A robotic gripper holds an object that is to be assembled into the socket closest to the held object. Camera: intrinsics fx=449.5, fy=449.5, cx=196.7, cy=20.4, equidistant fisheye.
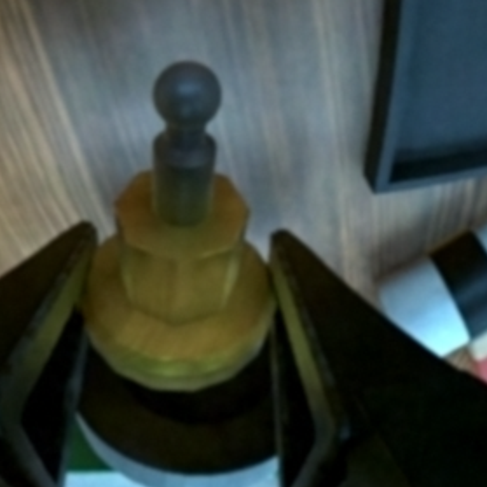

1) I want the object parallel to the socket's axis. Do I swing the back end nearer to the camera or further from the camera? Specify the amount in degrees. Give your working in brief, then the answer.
Leading end at [177, 308]
50 mm back along its center line: [185, 128]
If it were straight, that would be at [183, 100]
The difference has a component of 24.8 px nearer to the camera
At about 3.34 px/mm, that's 24.8 / 3.34 = 7.4 mm
Its back end leans asin(7.4 / 50) = 9° that way, so its leading end points further from the camera
Answer: 9 deg further
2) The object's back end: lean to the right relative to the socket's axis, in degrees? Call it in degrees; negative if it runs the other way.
1
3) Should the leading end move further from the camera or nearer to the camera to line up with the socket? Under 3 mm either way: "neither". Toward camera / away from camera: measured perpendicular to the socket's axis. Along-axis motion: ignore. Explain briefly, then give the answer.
Leading end at [177, 308], socket at [199, 355]
Gap along the axis ≈ 26.8 mm
Pushed straight in, it lands at [175, 367]
Its miss has a component of 12.9 px nearer to the camera
Scale that way ≈ 3.15 px/mm
Offset = 12.9 / 3.15 = 4.1 mm
Answer: Further
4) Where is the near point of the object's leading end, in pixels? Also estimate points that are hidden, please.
[170, 391]
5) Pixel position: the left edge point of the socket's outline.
[117, 348]
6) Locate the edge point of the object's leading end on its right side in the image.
[269, 311]
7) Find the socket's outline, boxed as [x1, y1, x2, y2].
[118, 297, 280, 423]
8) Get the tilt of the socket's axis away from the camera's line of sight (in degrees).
31
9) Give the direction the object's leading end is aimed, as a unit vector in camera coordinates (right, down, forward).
[-0.05, 0.90, 0.42]
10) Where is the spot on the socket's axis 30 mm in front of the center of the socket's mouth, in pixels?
[205, 286]
